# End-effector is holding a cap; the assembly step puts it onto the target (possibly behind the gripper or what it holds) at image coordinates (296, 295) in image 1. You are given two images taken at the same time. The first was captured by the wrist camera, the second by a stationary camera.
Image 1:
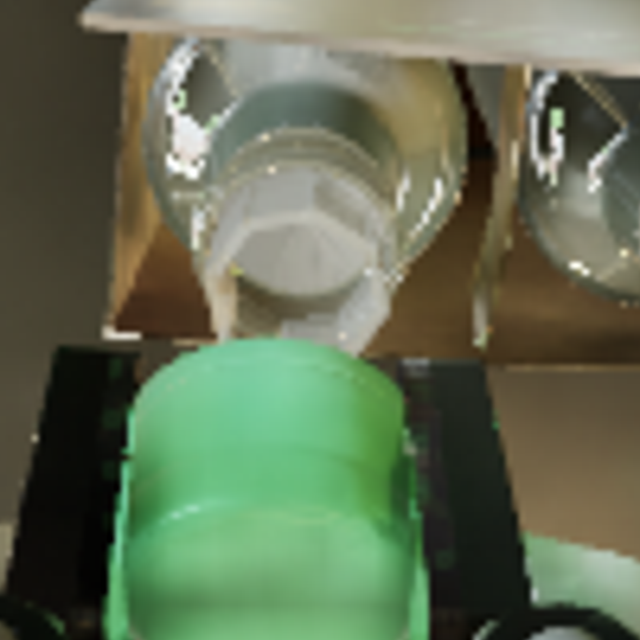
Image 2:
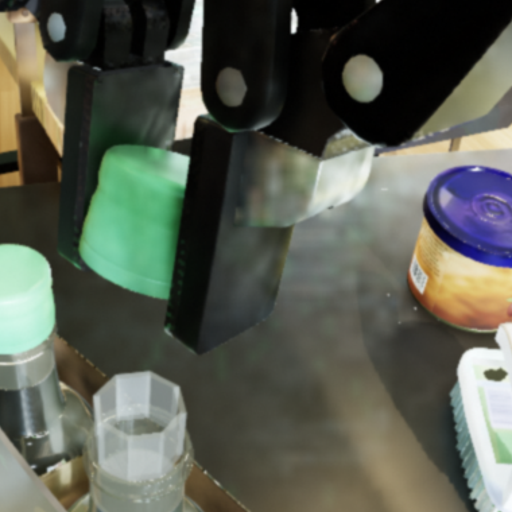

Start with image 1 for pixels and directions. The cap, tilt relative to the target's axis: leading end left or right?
Left
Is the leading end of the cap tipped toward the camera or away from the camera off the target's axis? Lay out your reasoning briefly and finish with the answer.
If it were straight, the cap would be seen about 25° from end-on
It's seen about 47° from end-on
Its back end leans 47 - 25 = 22° away from the camera, so its leading end points toward the camera
Final answer: Toward
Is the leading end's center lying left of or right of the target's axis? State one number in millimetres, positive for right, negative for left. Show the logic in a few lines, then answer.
Leading end at x=271, y=439, target at x=296, y=295
Gap along the axis ≈ 38.4 mm
Pushed straight on, it lands at x=283, y=294
Its miss has a component of 13.9 px left
Scale that way ≈ 9.23 px/mm
Offset = 13.9 / 9.23 = 1.5 mm
Final answer: -1.5
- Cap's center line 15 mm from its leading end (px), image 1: x=268, y=572
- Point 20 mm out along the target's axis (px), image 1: x=293, y=363
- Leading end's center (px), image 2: x=147, y=266
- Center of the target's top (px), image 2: x=139, y=404
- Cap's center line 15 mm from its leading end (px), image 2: x=172, y=187
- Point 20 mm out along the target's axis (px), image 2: x=140, y=337
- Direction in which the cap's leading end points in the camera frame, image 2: [-0.25, 0.91, 0.32]
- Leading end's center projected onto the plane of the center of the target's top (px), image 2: x=143, y=408
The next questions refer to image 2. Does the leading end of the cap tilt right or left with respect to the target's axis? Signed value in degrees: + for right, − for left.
-15
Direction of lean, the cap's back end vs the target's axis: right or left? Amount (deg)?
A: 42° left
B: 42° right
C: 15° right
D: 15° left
C
